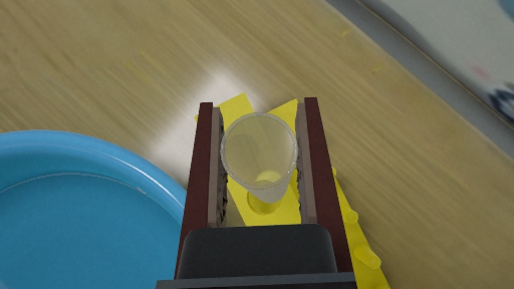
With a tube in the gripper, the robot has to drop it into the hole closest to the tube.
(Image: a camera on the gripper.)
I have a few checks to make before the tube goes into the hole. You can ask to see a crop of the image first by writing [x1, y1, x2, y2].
[220, 120, 330, 230]
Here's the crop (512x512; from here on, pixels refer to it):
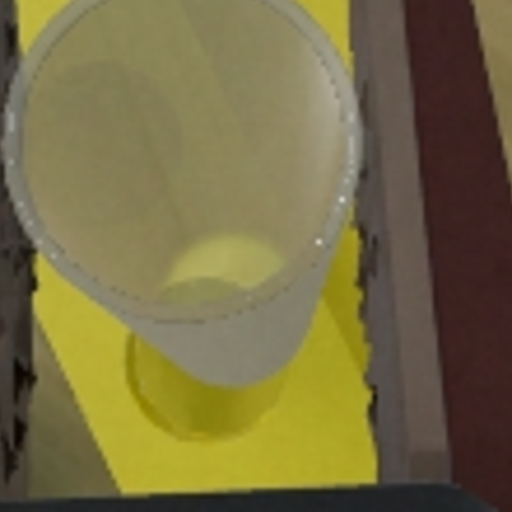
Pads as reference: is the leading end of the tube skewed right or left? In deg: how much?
0.4° right
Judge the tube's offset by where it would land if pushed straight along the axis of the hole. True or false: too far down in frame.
False
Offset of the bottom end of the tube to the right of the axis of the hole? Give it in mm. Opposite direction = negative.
4.1
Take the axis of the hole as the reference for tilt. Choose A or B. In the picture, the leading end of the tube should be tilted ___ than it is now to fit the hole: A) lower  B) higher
B
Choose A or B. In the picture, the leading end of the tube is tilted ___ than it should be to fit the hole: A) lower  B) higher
A
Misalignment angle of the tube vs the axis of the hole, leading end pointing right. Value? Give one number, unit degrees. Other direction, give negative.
-0.7
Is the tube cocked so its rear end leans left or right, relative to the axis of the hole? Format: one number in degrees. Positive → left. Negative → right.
-0.7
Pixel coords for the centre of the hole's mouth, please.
[205, 360]
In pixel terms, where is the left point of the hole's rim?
[122, 360]
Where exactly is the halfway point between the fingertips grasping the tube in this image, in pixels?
[186, 47]
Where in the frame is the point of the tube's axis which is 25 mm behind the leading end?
[230, 300]
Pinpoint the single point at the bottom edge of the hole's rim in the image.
[205, 444]
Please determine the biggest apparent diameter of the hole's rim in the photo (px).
167
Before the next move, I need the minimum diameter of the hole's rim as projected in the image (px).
163
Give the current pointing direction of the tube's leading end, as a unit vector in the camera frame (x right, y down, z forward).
[0.04, 0.12, 0.99]
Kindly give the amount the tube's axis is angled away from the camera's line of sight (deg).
2.7
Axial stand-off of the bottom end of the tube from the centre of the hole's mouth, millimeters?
Unclear when looking along the axis: roughly 0 to 33 mm. A look from the side would help.
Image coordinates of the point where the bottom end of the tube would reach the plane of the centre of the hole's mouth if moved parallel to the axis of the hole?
[236, 310]
